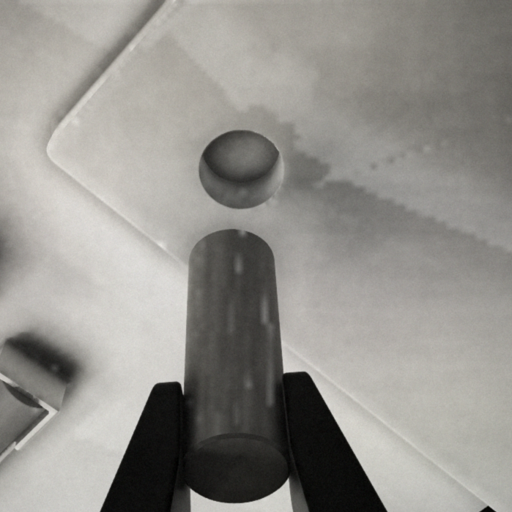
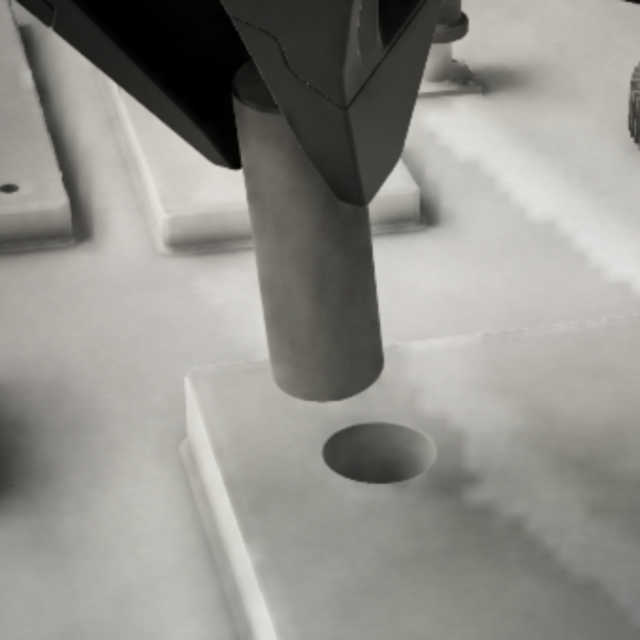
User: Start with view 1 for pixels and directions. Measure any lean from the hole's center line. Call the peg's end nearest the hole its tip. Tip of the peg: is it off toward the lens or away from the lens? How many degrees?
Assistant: Toward the lens, 10°

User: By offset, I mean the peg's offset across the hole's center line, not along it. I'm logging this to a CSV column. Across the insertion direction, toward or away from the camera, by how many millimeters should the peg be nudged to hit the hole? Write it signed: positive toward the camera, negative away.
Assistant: 10.6

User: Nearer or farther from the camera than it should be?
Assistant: farther

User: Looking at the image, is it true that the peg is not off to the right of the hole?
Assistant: Yes
